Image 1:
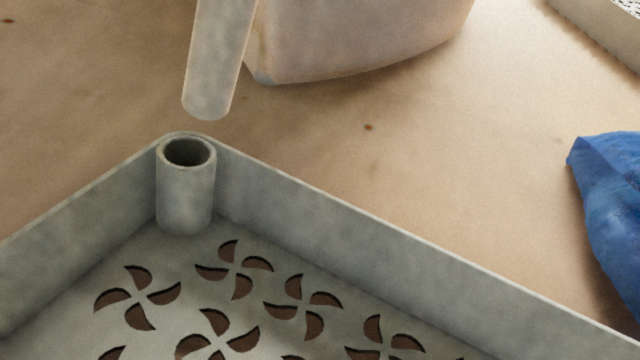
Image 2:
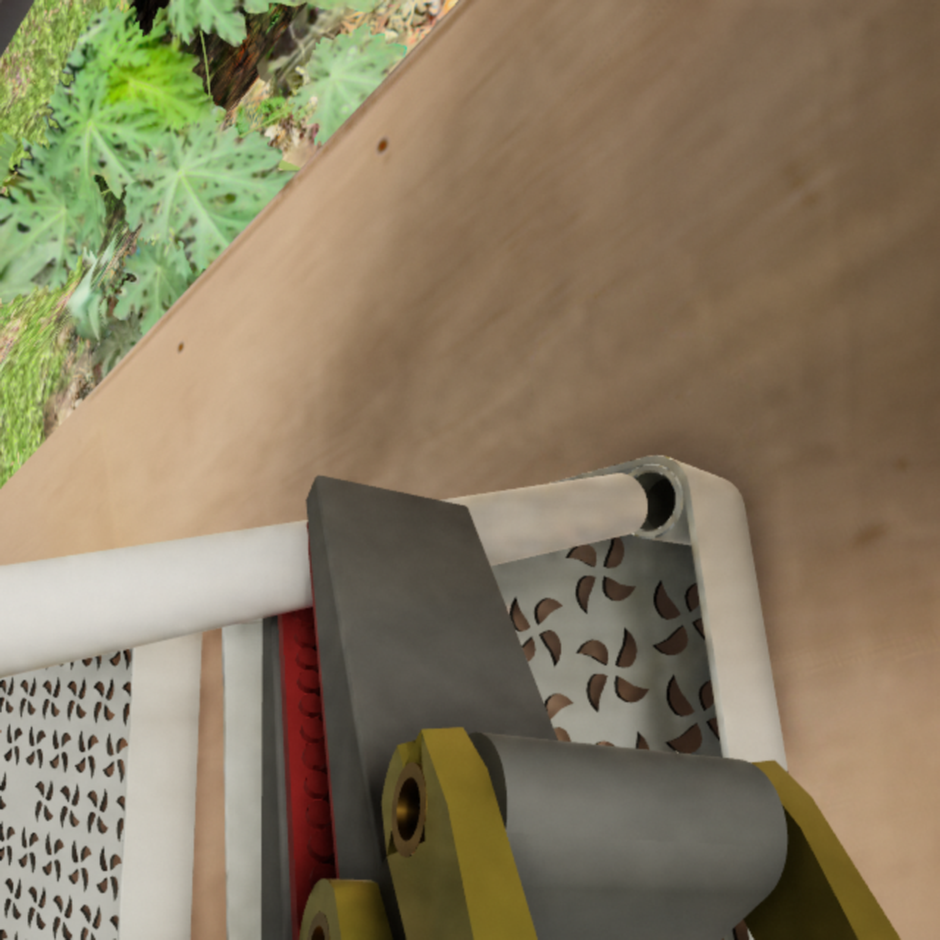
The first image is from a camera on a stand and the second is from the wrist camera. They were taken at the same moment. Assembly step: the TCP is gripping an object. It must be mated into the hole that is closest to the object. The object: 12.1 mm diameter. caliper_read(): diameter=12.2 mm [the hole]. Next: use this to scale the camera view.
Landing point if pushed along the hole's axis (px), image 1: (202, 151)
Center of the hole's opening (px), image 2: (648, 500)
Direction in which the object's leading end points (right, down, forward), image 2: [0.72, -0.09, 0.69]
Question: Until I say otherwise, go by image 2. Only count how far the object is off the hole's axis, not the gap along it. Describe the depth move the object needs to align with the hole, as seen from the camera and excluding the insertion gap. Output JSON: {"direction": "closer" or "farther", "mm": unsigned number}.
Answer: {"direction": "farther", "mm": 4}
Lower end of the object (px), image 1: (205, 103)
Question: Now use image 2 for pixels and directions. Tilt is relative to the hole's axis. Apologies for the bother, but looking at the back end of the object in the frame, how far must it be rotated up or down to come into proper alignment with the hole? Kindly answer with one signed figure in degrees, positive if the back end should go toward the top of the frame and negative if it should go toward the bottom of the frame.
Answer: +13°
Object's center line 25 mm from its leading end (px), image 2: (538, 519)
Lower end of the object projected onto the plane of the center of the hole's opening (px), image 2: (662, 511)
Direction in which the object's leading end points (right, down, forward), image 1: [-0.31, 0.60, 0.74]
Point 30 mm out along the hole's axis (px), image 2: (566, 483)
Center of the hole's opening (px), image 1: (186, 151)
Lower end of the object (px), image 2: (622, 503)
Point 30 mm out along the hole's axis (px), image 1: (192, 51)
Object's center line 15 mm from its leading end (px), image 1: (215, 59)
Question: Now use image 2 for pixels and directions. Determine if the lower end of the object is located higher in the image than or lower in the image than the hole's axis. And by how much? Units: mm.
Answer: 2 mm lower
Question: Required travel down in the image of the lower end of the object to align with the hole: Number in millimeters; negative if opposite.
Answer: -2
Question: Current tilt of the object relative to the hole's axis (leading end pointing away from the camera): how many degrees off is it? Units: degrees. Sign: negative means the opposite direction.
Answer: -2
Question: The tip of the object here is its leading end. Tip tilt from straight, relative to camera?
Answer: 2° toward the camera.
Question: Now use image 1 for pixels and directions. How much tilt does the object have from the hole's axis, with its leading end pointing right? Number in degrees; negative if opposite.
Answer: -5
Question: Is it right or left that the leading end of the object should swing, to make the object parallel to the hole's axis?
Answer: Right
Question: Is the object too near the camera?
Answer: No
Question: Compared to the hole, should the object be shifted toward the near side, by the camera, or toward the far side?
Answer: Toward the near side, 1 mm.
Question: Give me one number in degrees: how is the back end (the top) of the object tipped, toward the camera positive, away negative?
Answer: +12°
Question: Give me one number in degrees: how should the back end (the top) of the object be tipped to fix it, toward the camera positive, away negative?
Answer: -12°
